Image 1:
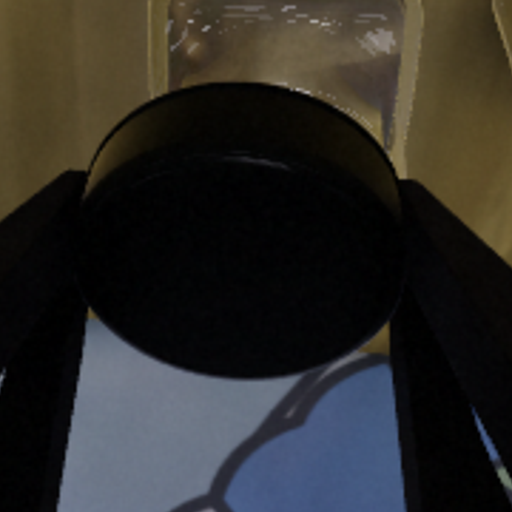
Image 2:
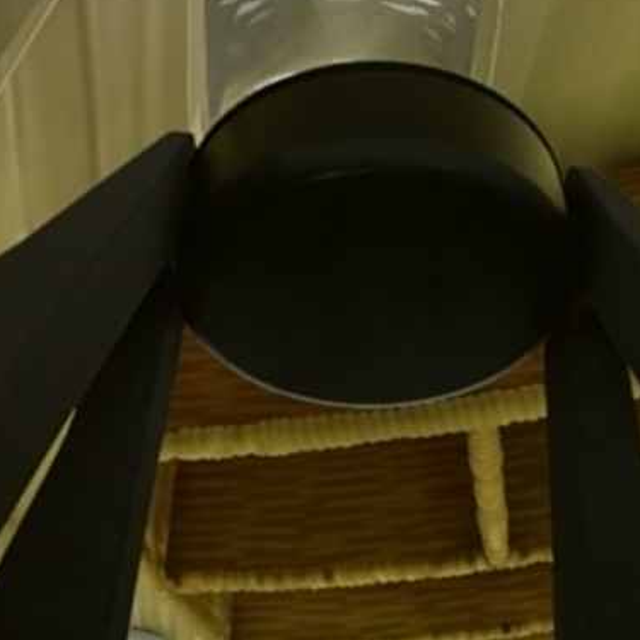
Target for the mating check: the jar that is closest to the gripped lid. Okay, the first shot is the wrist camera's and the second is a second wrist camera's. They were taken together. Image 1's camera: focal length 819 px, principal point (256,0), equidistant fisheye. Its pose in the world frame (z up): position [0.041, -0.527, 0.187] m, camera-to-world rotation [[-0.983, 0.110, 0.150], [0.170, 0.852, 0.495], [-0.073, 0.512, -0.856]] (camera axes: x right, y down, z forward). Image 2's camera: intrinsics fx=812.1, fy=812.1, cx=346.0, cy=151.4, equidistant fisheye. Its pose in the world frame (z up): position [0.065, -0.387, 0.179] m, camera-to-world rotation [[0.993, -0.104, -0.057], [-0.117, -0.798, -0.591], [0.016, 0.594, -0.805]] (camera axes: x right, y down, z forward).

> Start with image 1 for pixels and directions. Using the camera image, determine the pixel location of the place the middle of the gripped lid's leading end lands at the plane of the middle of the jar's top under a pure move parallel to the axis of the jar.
(245,192)

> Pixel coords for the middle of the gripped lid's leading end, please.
(243,214)

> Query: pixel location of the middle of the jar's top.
(273,189)

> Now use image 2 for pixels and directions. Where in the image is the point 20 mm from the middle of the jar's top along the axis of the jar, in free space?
(341,320)

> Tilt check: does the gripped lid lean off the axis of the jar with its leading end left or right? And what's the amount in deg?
right, 1°

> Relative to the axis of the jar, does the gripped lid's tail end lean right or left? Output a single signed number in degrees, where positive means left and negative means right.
1

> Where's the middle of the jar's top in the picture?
(339,194)

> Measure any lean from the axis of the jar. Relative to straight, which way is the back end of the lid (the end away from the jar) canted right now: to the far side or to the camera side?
Far side

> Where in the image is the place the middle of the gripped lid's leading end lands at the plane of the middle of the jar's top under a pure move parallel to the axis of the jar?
(372,190)

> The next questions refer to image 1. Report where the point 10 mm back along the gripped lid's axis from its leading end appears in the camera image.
(237,265)

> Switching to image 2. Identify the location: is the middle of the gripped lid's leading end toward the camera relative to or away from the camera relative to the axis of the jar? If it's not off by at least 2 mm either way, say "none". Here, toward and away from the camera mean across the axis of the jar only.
none

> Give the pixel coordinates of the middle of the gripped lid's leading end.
(373,215)

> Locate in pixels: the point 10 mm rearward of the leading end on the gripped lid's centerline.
(375,282)

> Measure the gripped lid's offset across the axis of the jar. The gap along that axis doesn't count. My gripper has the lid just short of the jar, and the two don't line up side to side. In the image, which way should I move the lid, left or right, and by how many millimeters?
Left, 4 mm

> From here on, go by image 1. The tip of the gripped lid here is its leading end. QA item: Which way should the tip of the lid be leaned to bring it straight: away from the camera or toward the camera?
The tip should be leaned 5° toward the camera.
